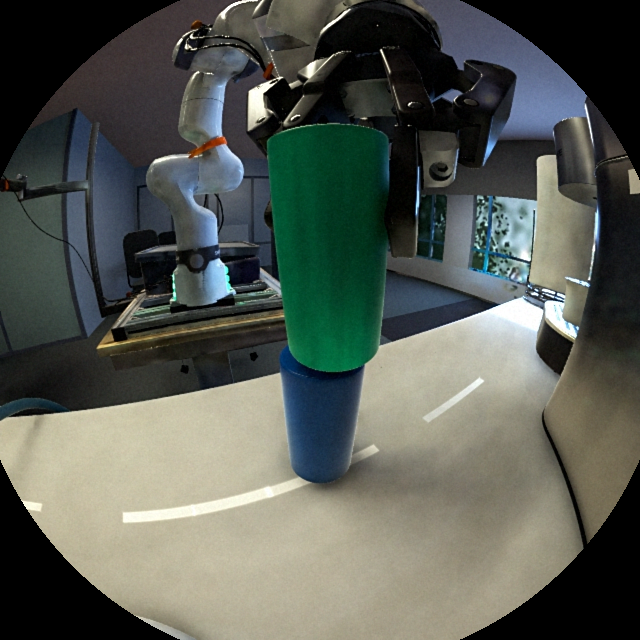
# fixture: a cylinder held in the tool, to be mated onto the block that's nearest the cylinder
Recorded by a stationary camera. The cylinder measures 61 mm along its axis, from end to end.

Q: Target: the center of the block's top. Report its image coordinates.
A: (322,354)
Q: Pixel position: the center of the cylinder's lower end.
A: (334,341)
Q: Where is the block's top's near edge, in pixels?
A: (320,379)
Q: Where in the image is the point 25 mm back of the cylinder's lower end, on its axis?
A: (332,268)
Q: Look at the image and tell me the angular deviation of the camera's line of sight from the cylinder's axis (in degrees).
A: 54
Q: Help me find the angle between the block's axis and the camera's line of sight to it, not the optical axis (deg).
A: 60
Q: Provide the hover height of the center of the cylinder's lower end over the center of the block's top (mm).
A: 5
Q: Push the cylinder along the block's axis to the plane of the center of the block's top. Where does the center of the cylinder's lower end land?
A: (333,355)
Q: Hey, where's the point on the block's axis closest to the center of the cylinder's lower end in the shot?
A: (322,340)
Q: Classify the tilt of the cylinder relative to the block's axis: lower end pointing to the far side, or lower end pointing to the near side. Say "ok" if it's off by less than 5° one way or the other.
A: far side
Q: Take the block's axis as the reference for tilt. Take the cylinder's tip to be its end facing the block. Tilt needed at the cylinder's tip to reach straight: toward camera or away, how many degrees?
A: Toward, 9°
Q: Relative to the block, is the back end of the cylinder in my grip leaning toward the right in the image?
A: No
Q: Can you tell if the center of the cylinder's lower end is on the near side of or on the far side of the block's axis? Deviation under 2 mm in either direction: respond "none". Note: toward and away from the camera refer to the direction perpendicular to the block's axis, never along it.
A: none
